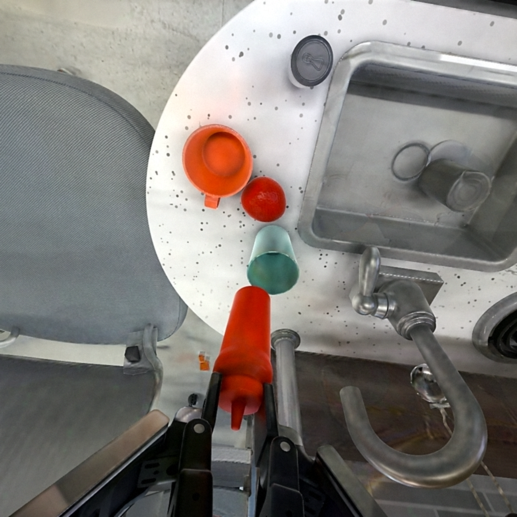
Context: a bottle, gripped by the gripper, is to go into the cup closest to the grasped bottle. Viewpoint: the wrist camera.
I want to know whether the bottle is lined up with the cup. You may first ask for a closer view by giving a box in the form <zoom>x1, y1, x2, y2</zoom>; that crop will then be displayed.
<zoom>110, 170, 380, 440</zoom>
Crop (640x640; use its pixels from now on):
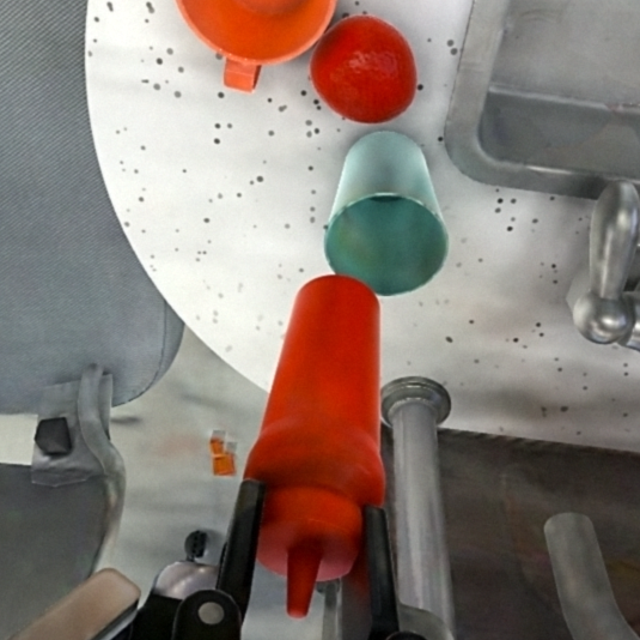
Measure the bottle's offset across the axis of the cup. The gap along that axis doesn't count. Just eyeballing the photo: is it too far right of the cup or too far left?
It's too far left.
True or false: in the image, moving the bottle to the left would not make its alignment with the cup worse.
False
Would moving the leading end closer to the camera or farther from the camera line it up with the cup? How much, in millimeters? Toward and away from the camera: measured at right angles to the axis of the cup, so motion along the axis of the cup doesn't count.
9 mm closer
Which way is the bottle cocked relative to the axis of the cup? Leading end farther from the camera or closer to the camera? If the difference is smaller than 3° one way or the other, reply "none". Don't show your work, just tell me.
none
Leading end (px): [337, 306]
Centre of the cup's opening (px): [385, 247]
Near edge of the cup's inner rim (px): [389, 195]
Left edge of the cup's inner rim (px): [326, 244]
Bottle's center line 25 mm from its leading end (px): [330, 357]
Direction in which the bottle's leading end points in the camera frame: [0.07, -0.53, 0.85]
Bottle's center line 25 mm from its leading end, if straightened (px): [333, 356]
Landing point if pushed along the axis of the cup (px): [341, 263]
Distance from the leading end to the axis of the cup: 19 mm
